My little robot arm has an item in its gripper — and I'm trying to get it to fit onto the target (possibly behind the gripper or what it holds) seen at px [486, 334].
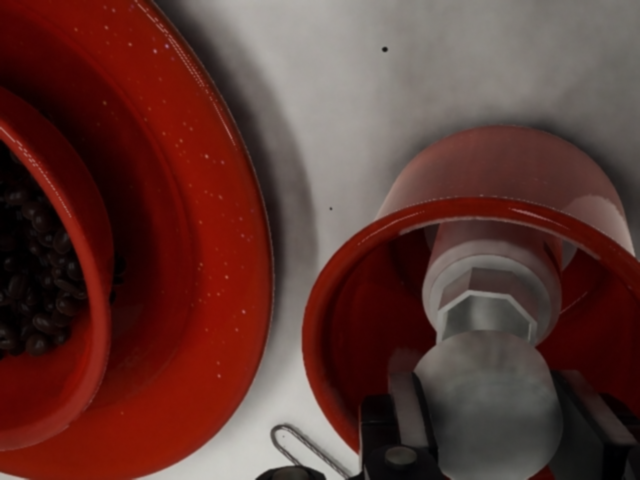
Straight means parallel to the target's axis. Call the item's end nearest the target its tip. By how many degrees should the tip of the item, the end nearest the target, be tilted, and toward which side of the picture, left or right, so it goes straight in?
15° to the right
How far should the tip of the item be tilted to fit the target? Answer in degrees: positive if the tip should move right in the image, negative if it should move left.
+15°
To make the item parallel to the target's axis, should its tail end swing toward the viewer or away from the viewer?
away
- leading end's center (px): (479, 391)
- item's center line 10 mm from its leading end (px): (488, 419)
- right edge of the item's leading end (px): (550, 394)
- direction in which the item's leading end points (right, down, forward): [0.02, -0.39, 0.92]
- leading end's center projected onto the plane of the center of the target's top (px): (487, 333)
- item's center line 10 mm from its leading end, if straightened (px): (475, 420)
